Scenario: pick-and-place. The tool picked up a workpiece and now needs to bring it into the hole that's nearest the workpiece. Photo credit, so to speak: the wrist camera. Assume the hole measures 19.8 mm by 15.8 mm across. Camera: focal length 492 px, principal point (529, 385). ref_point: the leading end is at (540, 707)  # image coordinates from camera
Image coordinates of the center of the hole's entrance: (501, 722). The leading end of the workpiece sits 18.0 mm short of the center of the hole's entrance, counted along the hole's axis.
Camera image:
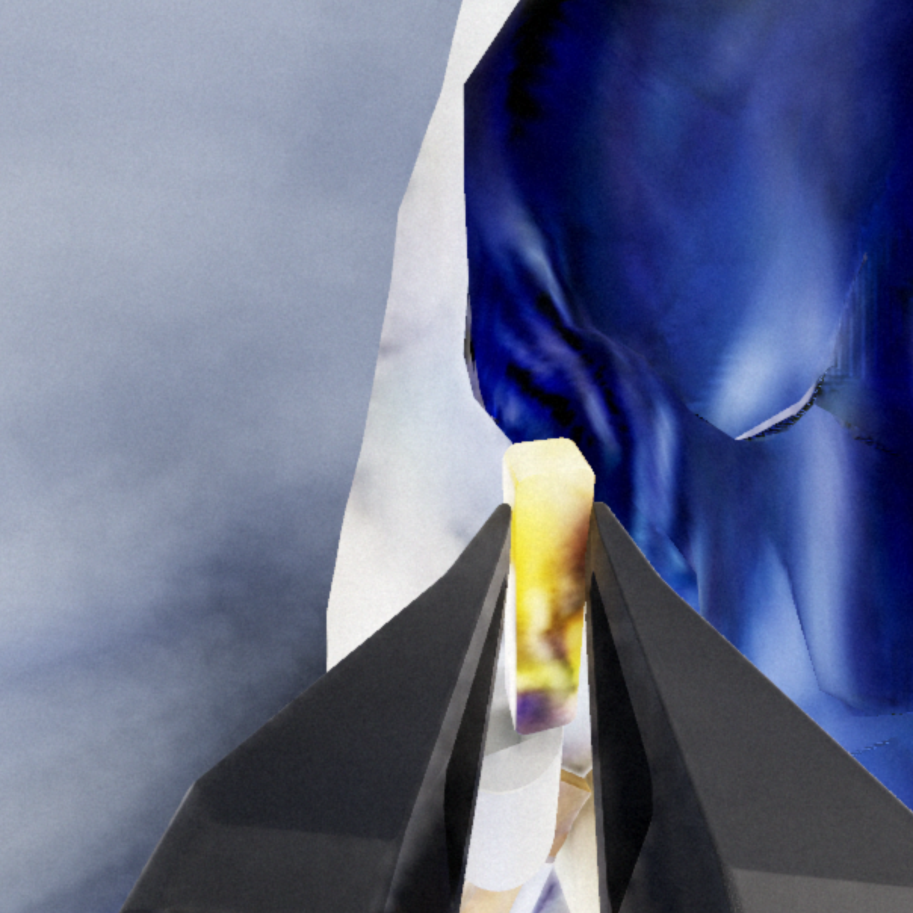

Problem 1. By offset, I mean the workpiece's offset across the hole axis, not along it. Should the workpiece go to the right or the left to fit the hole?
It should go to the left.

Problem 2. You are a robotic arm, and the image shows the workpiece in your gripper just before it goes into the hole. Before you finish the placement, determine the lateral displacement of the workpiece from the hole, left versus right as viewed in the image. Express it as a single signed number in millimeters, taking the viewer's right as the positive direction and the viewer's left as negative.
+11 mm

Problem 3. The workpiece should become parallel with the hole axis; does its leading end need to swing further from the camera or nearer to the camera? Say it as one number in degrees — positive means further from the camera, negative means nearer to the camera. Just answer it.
-1

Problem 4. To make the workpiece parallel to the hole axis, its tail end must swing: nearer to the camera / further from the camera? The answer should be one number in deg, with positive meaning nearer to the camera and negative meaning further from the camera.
-1

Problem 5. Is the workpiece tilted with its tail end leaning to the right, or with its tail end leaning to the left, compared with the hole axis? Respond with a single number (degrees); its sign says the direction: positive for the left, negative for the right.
+1

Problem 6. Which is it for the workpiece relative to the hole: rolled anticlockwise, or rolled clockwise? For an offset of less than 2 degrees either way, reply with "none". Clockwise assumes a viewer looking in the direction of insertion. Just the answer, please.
Clockwise

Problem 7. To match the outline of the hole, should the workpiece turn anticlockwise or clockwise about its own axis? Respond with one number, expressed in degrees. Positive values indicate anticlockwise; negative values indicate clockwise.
+7

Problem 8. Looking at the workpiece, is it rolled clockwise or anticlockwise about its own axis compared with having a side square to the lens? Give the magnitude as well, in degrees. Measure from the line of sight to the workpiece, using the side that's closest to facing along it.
Anticlockwise, 17 degrees

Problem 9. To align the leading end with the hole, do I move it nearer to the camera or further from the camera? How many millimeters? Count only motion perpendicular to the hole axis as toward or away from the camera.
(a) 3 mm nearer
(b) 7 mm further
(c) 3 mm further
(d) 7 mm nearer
b

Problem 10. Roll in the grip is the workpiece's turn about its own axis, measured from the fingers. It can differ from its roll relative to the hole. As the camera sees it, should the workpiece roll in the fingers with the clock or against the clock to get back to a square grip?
with the clock

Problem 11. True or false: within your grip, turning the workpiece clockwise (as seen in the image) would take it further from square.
False

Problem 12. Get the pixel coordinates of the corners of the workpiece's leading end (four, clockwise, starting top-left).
(507, 691), (559, 679), (574, 725), (518, 739)

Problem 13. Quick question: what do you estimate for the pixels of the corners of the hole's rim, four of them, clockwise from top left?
(465, 709), (522, 689), (540, 735), (478, 759)

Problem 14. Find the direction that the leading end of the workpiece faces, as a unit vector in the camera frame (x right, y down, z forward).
[-0.01, 0.92, 0.40]

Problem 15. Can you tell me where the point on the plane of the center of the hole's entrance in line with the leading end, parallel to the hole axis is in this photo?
(537, 748)

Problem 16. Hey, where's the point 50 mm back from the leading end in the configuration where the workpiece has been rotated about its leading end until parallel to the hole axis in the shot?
(548, 573)
